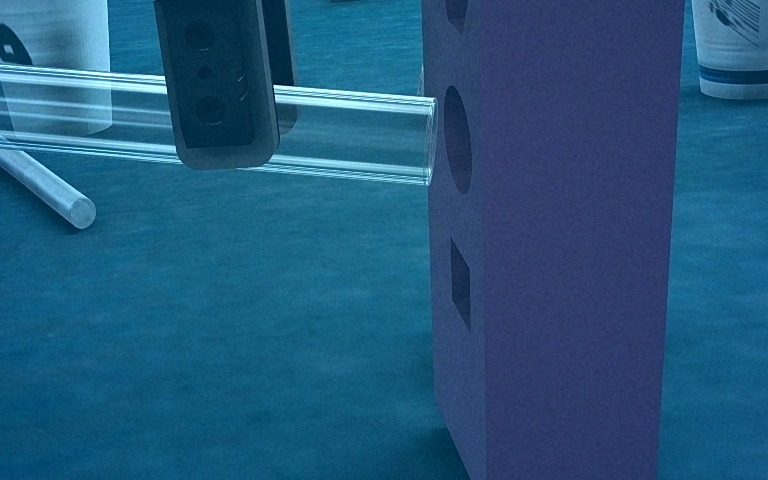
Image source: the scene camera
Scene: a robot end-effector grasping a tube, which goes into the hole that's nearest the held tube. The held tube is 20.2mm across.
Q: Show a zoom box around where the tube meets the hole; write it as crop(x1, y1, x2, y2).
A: crop(250, 0, 520, 270)
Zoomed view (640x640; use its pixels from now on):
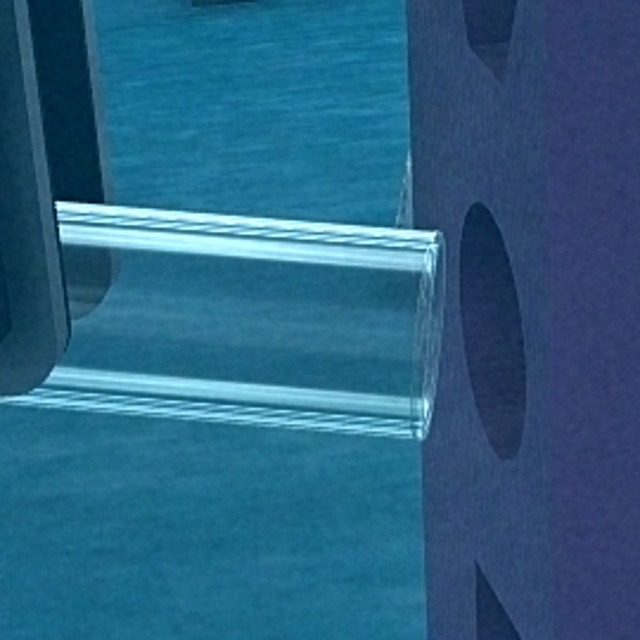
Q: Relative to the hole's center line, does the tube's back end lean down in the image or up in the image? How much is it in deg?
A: up, 12 deg
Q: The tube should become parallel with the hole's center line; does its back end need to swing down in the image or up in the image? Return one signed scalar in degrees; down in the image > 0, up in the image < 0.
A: 12
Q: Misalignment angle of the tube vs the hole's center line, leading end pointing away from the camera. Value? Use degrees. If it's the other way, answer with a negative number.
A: -16
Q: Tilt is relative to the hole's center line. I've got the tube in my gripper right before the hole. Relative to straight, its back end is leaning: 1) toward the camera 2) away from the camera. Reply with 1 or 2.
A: 2
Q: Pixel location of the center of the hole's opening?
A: (491, 332)
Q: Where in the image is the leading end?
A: (435, 337)
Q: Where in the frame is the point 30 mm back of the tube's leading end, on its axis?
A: (125, 311)
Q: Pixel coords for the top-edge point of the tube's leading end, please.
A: (444, 231)
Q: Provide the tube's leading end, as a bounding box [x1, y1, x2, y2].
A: [423, 231, 446, 442]
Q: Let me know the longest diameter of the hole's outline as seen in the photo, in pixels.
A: 261 px
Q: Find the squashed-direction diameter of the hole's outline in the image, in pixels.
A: 59 px
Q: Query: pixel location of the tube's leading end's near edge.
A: (428, 331)
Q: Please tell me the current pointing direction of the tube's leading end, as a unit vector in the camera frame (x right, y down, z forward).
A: [0.99, 0.09, -0.10]
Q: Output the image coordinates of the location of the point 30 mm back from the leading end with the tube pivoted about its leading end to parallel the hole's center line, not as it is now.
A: (124, 375)
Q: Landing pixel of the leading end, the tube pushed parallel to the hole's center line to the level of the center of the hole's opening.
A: (492, 330)
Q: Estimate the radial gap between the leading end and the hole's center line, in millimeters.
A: 0.6 mm
